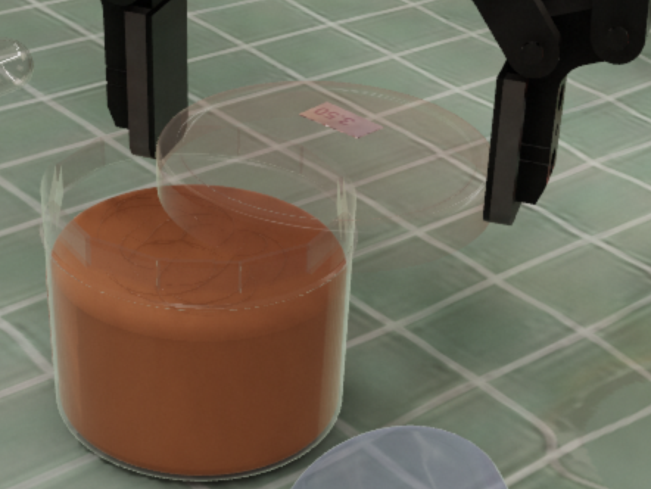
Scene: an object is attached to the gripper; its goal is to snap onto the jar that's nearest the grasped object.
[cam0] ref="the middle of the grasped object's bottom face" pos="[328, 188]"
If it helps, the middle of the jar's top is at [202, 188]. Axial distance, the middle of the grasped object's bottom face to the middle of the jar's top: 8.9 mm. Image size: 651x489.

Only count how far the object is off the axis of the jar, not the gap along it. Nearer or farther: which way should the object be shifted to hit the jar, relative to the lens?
Farther
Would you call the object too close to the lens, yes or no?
Yes
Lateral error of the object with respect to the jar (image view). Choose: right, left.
Right
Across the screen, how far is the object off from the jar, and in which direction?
31.3 mm to the right
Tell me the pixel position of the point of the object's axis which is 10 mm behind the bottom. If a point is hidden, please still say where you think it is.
[330, 151]
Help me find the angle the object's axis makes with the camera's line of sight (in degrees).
63
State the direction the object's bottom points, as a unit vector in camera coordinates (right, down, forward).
[-0.10, 0.79, 0.60]
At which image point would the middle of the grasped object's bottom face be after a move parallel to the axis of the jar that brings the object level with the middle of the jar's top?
[326, 220]
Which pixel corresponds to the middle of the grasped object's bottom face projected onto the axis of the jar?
[202, 156]
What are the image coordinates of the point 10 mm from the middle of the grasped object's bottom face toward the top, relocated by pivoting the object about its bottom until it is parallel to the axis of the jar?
[330, 151]
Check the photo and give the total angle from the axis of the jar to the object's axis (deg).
1
